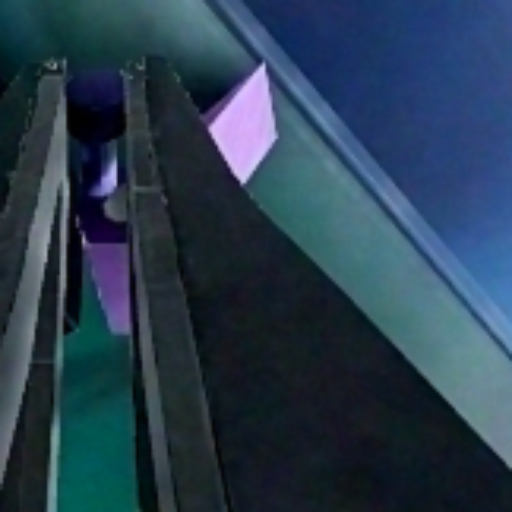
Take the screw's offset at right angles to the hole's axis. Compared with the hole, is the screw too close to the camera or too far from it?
Too far
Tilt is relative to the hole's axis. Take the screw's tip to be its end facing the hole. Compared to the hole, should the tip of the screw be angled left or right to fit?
Right.
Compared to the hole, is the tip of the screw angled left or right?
Left.
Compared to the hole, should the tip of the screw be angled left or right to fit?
Right.
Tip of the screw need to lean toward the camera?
Yes
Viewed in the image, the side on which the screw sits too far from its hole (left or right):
Left
